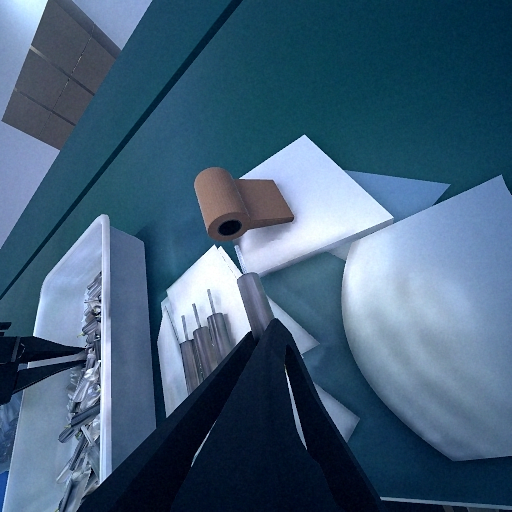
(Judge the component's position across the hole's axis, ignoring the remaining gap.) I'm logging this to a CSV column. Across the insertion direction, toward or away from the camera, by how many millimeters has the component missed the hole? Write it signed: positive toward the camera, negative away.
-2
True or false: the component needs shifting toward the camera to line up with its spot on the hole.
True
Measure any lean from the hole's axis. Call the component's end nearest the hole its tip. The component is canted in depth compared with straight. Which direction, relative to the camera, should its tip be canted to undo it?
Toward the camera
